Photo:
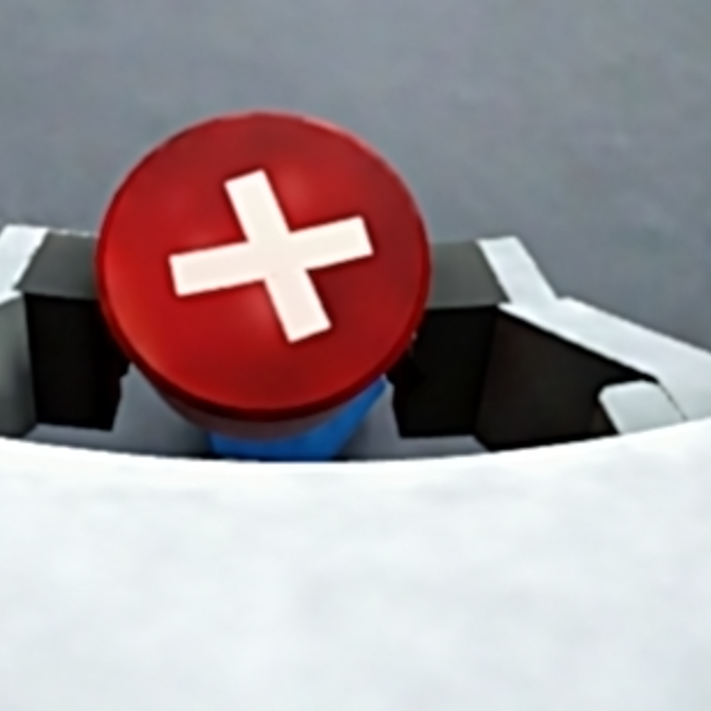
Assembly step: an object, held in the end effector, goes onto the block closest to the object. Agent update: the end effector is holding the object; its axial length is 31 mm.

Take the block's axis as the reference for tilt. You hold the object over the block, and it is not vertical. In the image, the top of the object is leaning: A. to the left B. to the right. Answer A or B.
B

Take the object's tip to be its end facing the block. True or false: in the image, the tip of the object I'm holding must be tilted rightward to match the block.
True

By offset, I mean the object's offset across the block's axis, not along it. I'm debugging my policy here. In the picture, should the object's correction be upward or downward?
Downward

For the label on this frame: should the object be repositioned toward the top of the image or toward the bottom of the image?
Bottom

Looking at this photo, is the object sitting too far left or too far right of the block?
It's sitting too far left.

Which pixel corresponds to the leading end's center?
x=258, y=324

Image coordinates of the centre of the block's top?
x=282, y=375

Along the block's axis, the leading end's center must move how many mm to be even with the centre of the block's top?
Hard to tell when looking along the axis: probably 27 to 41 mm. A look from the side would help.

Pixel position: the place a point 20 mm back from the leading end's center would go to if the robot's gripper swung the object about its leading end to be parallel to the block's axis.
x=248, y=284

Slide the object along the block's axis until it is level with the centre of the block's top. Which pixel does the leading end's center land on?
x=267, y=360

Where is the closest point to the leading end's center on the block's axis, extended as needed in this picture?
x=277, y=343
